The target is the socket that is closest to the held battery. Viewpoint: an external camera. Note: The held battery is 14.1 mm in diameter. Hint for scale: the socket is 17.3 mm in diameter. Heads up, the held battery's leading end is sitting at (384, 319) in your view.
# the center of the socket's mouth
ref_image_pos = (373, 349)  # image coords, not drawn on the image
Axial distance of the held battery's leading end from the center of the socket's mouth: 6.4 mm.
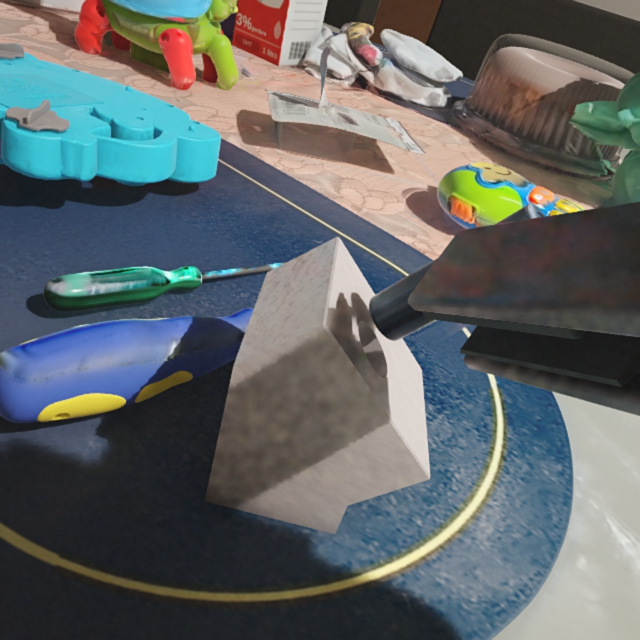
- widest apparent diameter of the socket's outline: 61 px
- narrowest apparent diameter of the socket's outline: 18 px
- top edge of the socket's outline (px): (360, 320)
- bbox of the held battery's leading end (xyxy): [367, 296, 399, 342]
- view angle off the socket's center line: 73.1°
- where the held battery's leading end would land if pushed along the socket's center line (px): (363, 327)
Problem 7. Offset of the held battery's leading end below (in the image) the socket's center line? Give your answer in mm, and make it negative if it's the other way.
-6.5
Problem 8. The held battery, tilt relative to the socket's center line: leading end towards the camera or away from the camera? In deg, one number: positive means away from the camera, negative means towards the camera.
13.8
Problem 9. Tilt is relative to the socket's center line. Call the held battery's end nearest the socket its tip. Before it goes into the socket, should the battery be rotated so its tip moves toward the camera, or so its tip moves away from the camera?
It should be rotated so its tip moves toward the camera.
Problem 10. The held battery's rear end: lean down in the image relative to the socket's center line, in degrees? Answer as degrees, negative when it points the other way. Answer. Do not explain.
-4.6
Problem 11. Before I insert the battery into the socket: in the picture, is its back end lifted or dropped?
Lifted
